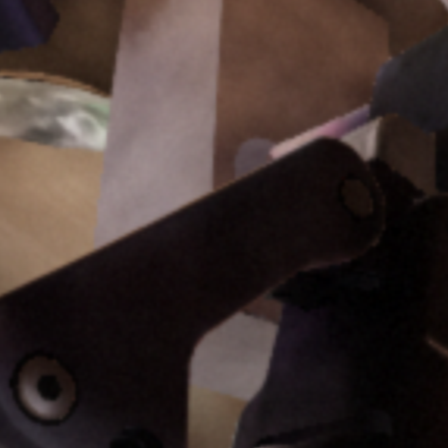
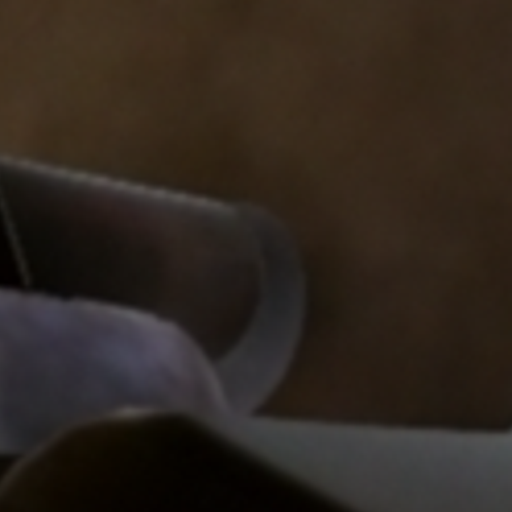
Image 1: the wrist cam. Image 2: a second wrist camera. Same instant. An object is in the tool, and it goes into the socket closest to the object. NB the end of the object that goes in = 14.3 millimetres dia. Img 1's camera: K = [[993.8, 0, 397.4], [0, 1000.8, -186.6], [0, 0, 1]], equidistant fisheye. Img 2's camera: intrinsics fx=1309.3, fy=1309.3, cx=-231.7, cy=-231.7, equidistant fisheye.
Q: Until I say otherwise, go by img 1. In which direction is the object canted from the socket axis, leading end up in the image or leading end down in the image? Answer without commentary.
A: up

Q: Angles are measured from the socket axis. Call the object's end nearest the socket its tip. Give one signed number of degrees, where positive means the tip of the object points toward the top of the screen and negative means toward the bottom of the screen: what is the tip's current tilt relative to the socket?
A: 5

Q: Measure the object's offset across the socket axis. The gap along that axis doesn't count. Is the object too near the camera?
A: No

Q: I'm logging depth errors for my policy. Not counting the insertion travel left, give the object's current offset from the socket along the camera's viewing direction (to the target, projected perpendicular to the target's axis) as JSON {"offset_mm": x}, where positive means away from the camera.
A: {"offset_mm": 2.3}
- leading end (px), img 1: (289, 179)
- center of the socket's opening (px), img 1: (273, 185)
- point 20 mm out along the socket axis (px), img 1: (347, 145)
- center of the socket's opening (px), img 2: (213, 317)
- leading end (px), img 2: (201, 285)
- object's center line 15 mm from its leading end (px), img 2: (72, 268)
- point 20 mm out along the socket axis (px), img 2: (29, 271)
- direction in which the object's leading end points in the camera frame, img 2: [0.85, 0.33, 0.42]
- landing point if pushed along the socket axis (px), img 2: (221, 290)
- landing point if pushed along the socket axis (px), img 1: (281, 183)

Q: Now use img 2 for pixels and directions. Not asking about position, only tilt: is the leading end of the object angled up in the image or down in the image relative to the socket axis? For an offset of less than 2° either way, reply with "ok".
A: up

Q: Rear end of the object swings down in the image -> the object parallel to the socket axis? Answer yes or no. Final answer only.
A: no

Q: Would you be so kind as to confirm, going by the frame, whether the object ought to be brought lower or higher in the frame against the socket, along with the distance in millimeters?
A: Lower, 2.4 mm

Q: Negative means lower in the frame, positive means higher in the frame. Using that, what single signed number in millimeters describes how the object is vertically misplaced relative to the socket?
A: +2.4 mm
